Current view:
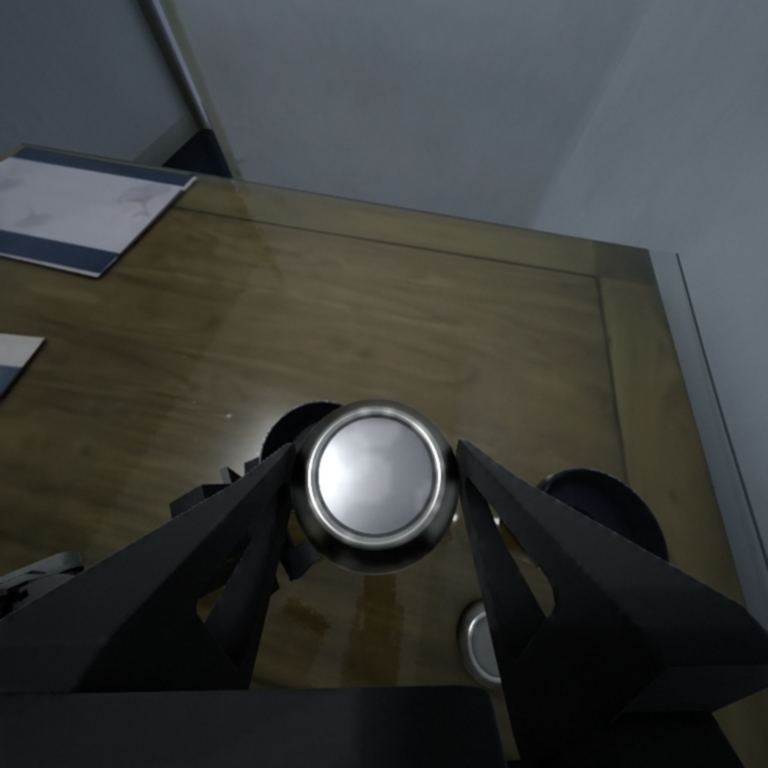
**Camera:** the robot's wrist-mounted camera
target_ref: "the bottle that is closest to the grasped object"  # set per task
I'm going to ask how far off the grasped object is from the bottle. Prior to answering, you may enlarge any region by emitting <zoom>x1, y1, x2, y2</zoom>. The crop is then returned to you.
<zoom>180, 338, 610, 768</zoom>
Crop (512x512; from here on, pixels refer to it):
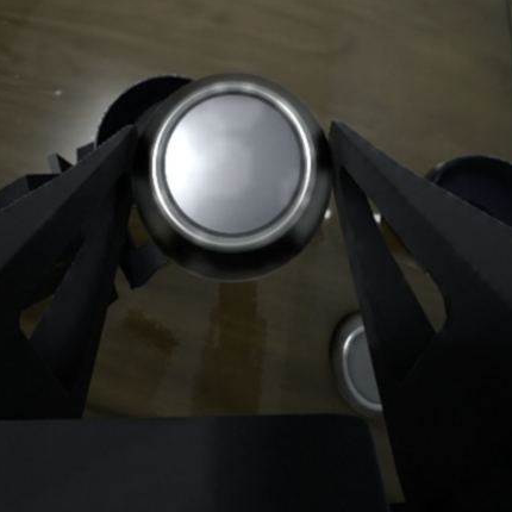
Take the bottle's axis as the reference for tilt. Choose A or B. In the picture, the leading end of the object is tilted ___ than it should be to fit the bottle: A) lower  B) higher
A
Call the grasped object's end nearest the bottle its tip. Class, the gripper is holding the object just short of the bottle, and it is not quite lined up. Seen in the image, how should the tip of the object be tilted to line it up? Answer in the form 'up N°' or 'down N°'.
up 4.5°
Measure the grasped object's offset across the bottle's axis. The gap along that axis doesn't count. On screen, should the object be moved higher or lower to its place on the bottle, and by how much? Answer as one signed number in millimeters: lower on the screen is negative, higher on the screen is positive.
+15.8 mm
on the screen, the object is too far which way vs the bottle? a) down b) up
a
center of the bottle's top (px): (163, 137)
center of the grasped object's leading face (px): (233, 165)
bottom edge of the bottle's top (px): (155, 213)
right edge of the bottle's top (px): (231, 137)
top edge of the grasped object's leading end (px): (234, 79)
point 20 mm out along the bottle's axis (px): (152, 125)
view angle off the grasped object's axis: 12.0°
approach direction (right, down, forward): [-0.01, 0.44, 0.90]
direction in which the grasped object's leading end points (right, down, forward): [-0.02, 0.51, 0.86]
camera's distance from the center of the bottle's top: 15.3 cm
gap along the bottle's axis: 3.04 cm
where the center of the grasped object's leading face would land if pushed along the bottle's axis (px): (234, 175)
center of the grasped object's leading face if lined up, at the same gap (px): (145, 118)
